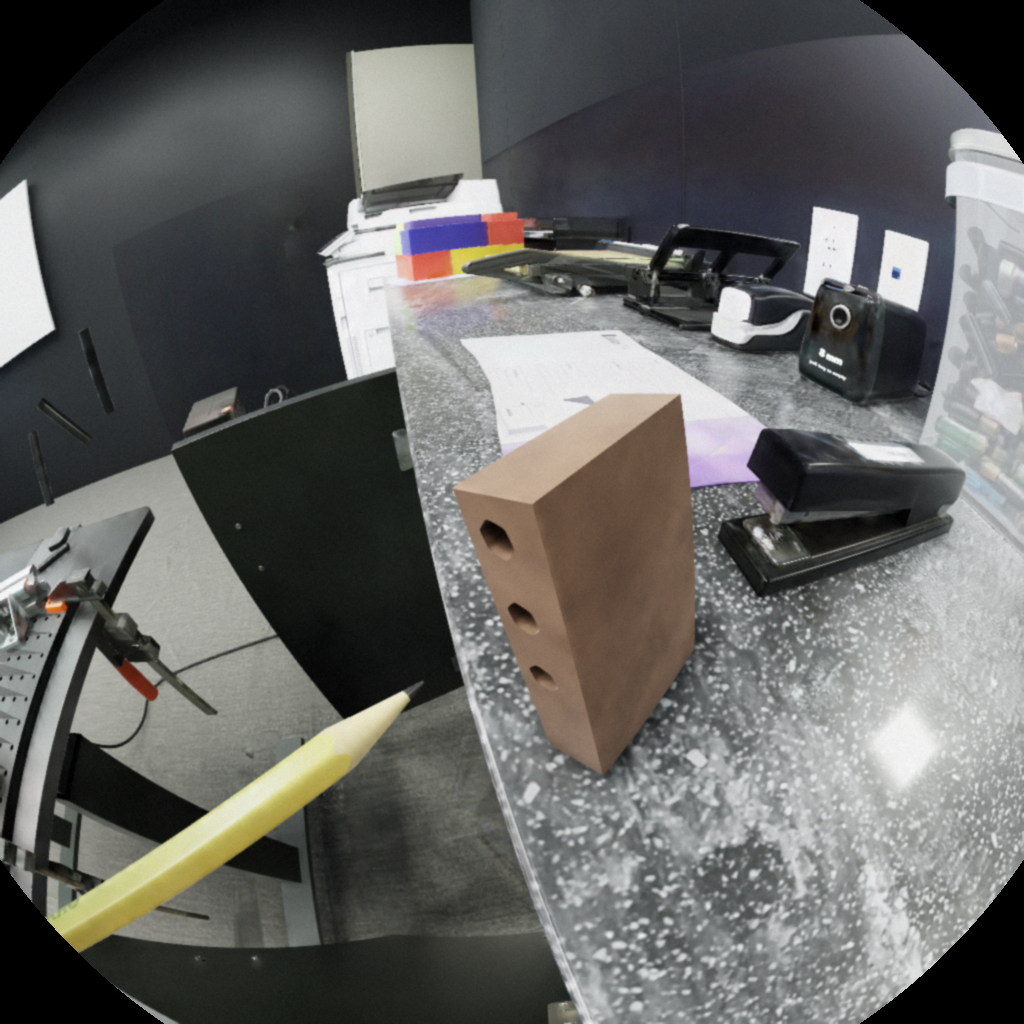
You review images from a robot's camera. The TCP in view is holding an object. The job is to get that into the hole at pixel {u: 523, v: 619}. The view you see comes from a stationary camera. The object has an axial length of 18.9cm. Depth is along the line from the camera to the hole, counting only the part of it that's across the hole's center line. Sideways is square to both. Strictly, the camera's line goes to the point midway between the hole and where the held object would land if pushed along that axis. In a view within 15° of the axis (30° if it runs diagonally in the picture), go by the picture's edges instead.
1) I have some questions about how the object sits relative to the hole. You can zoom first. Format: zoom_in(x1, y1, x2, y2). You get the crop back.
zoom_in(210, 460, 640, 890)
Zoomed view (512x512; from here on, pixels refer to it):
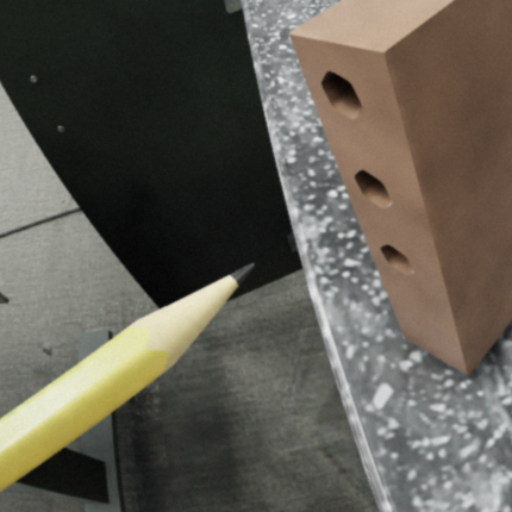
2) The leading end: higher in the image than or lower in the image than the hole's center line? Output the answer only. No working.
Higher
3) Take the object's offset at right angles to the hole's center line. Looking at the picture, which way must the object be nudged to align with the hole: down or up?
Down
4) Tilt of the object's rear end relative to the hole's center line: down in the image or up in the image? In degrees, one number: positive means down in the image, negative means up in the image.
0
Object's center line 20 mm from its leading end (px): (132, 360)
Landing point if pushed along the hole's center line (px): (376, 158)
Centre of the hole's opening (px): (372, 189)
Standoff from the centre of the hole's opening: 24 mm
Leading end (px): (253, 264)
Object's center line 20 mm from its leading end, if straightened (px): (133, 360)
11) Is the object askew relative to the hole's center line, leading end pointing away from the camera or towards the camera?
Away
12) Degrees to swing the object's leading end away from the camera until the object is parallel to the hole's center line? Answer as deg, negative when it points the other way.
-5
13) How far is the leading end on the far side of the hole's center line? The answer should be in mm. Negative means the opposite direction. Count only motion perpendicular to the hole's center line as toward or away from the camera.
-8
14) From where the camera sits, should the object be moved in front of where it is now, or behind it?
behind
